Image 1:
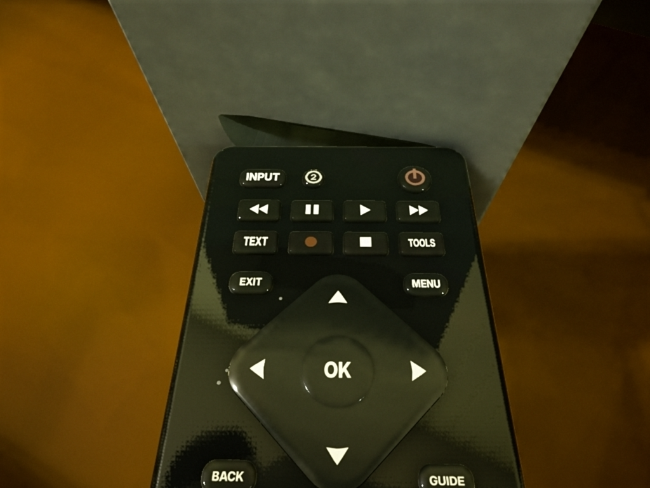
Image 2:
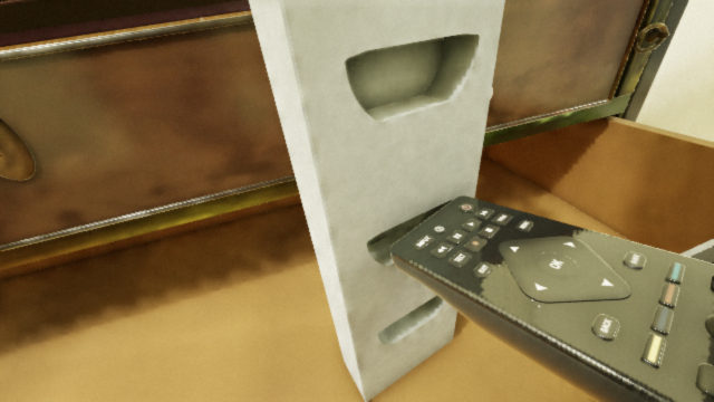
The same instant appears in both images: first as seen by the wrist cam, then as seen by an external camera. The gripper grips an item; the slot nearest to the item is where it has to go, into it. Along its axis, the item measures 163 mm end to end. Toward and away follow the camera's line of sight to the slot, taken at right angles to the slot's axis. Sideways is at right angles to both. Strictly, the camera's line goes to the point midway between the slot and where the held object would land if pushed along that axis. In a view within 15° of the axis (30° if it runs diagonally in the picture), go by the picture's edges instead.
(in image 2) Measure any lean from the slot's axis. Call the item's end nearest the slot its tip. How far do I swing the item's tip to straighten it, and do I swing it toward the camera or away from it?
2.1°, away from the camera
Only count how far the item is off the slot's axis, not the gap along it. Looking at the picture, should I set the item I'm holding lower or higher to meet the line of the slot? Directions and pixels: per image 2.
lower
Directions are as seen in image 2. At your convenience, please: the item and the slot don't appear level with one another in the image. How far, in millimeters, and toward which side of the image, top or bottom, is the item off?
Toward the top, 3.0 mm
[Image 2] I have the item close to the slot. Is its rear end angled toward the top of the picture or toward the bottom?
Top
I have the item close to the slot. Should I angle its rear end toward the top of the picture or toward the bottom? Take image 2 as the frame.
Bottom
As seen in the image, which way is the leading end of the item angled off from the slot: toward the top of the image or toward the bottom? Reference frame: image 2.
bottom
